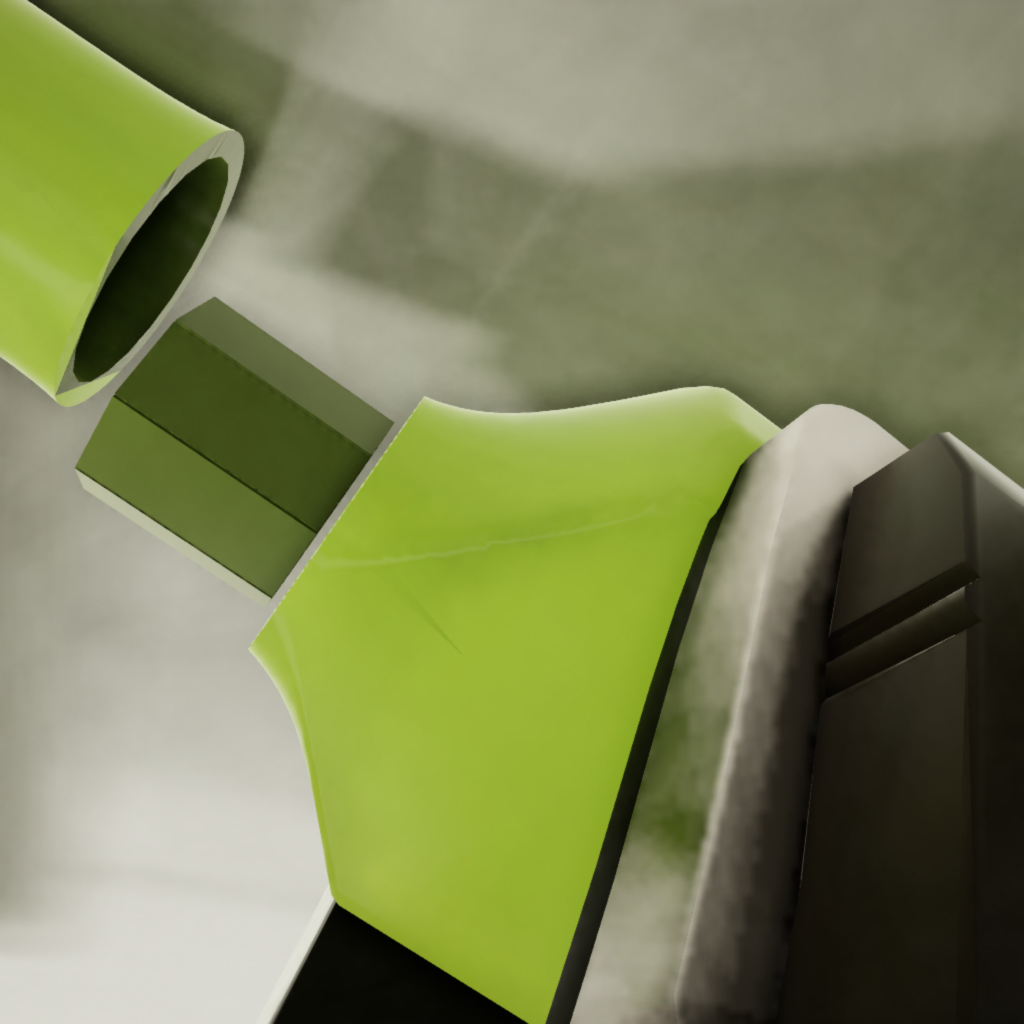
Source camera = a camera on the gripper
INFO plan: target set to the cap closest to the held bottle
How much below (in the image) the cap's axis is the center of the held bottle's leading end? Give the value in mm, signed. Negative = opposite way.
+6.5
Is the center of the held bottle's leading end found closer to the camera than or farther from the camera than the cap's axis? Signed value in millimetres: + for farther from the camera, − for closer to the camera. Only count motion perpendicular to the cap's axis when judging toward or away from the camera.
+1.7
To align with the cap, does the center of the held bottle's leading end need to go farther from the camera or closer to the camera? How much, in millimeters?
Closer, 1.7 mm
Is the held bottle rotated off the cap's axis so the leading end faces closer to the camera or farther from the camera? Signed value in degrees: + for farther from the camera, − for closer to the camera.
+1
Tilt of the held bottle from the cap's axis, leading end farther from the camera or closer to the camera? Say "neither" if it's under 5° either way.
neither
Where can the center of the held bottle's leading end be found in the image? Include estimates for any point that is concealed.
(148,392)
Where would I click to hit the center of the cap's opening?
(153,271)
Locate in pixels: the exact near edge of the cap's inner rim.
(126,245)
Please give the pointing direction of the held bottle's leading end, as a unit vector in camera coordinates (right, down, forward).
[-0.81, -0.57, -0.14]
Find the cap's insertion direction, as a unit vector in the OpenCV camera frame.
[-0.82, -0.54, -0.16]
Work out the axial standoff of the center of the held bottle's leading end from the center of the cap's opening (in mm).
3.4 mm
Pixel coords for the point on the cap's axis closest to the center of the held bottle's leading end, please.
(202,303)
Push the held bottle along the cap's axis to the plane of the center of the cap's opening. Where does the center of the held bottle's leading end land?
(100,362)
